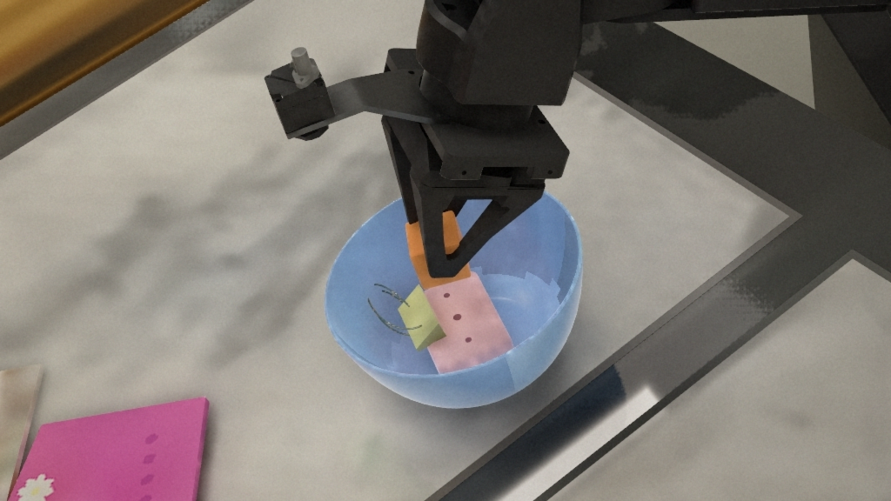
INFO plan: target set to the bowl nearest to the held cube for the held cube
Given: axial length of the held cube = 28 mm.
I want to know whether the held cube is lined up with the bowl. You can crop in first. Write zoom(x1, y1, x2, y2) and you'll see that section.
zoom(150, 11, 640, 501)
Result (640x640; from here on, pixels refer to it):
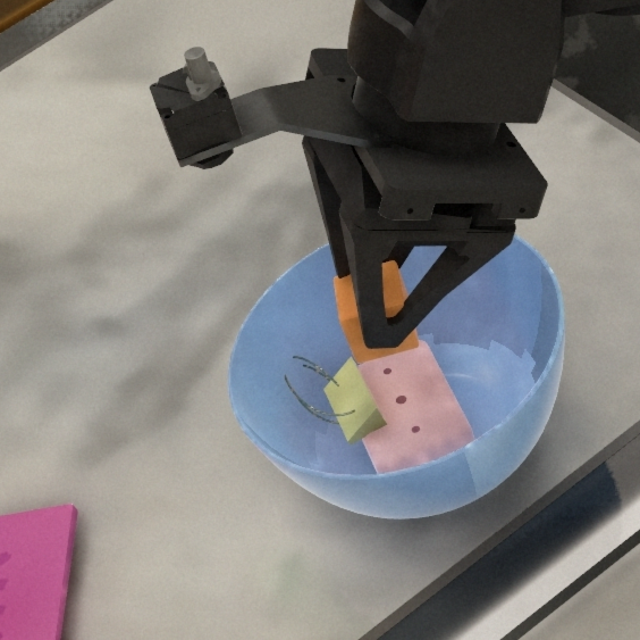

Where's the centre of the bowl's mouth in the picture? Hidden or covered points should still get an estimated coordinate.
(391, 337)

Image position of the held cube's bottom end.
(384, 334)

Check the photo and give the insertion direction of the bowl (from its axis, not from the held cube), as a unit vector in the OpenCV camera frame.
[0.27, 0.67, 0.69]

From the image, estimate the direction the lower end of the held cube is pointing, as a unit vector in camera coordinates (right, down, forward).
[0.25, 0.67, 0.69]

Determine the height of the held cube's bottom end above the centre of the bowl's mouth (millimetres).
2 mm

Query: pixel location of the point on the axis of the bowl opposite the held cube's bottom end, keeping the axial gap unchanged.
(390, 333)

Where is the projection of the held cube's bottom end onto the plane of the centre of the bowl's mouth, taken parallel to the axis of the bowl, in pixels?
(385, 337)

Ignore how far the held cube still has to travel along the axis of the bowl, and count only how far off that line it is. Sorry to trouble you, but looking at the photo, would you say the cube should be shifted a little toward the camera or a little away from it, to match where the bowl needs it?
toward

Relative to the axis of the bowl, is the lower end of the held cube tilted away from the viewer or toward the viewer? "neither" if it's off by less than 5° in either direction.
neither

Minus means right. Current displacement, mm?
2 mm

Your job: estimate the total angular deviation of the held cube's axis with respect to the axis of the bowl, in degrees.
1°
